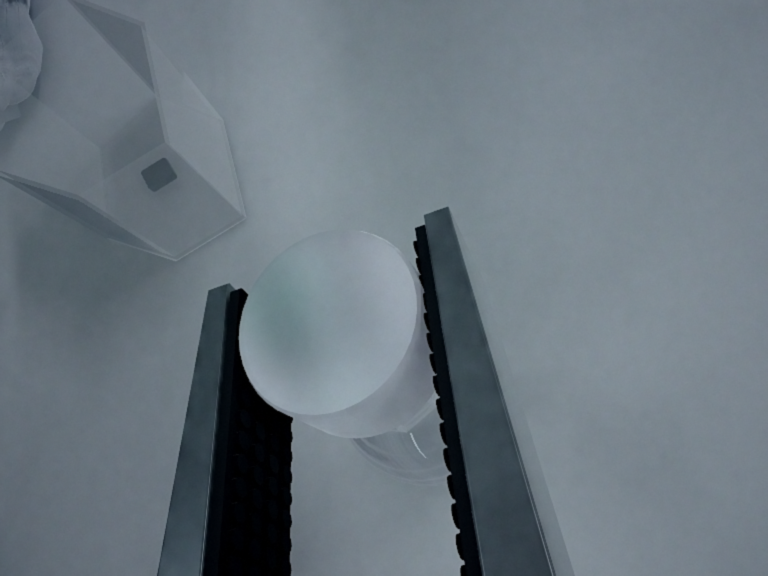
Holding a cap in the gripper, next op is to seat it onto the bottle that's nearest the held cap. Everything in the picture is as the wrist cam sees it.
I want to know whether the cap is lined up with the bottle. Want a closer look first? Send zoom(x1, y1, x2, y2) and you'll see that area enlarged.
zoom(220, 140, 540, 460)
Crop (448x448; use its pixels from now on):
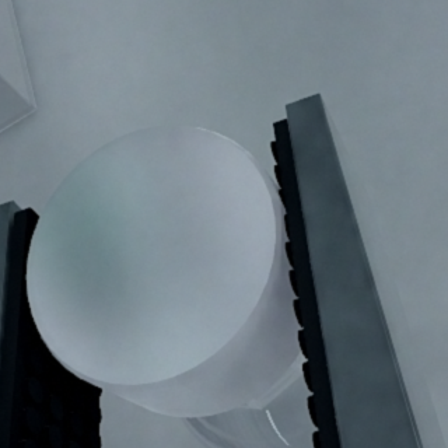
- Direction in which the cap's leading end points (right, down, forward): [0.35, 0.38, 0.86]
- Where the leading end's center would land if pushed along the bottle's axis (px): (250,333)
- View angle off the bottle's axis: 12.0°
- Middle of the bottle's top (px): (225,329)
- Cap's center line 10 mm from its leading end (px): (174,271)

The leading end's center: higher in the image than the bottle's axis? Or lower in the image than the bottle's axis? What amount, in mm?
1 mm lower

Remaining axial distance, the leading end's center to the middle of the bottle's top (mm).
Hard to tell from nearly end-on: probably 38 to 56 mm. A look from the side would settle it.

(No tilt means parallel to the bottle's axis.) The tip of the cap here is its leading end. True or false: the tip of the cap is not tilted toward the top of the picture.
True
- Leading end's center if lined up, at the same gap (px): (172,290)

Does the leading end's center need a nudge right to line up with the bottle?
No

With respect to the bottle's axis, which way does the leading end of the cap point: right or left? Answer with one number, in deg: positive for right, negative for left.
11.5

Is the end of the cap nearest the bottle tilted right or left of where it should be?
right
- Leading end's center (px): (205,295)
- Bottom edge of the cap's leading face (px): (196,419)
